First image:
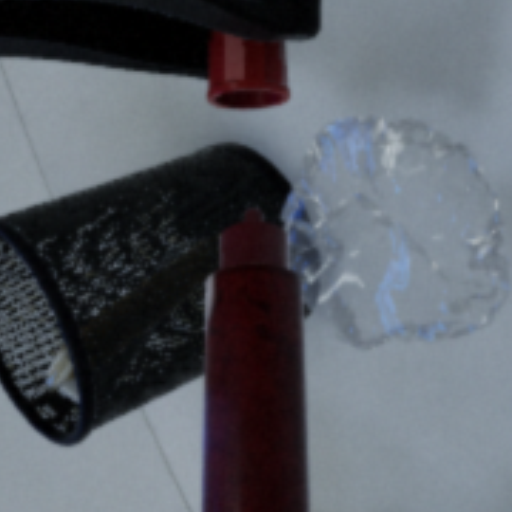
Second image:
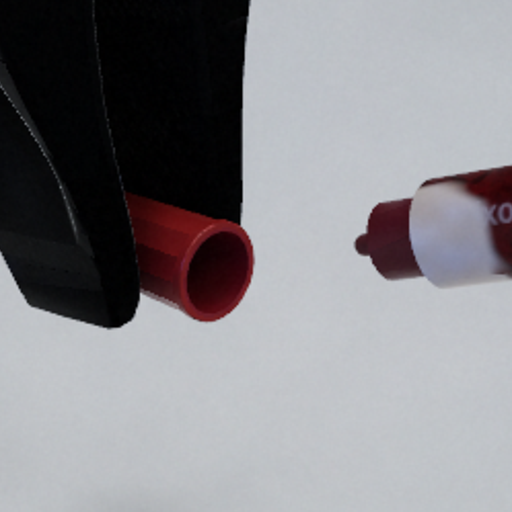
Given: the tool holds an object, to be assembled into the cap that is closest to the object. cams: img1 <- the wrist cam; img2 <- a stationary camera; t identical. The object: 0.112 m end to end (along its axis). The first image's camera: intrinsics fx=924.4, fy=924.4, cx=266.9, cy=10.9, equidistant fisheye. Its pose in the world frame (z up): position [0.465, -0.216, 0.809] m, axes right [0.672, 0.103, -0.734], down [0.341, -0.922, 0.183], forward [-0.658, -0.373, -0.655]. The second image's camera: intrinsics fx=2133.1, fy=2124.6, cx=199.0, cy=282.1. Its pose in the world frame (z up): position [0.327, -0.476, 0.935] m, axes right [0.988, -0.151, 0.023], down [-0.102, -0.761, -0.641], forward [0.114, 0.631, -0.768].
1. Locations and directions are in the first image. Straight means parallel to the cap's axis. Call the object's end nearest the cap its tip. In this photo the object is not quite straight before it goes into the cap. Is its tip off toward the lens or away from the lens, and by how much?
Away from the lens, 22°
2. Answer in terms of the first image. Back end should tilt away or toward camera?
away
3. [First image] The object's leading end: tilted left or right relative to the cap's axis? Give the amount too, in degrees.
right, 1 degree
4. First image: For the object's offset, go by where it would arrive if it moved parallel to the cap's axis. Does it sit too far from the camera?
No.
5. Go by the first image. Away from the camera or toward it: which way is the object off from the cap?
toward
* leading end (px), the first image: (254, 208)
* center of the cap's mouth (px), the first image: (248, 99)
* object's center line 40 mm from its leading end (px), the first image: (255, 456)
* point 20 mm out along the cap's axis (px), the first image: (252, 214)
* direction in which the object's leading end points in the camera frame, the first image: [-0.01, -0.74, 0.68]
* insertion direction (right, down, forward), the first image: [-0.04, -0.94, 0.35]
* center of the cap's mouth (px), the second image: (217, 272)
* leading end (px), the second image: (356, 246)
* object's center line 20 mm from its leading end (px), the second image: (485, 227)
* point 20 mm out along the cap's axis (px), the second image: (322, 311)
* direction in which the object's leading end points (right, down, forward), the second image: [-0.77, 0.11, 0.62]
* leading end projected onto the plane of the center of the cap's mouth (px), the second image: (248, 209)
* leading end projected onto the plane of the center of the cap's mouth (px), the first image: (249, 84)
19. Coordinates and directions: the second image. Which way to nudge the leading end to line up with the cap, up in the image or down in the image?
down
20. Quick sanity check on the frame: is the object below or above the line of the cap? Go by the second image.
Above
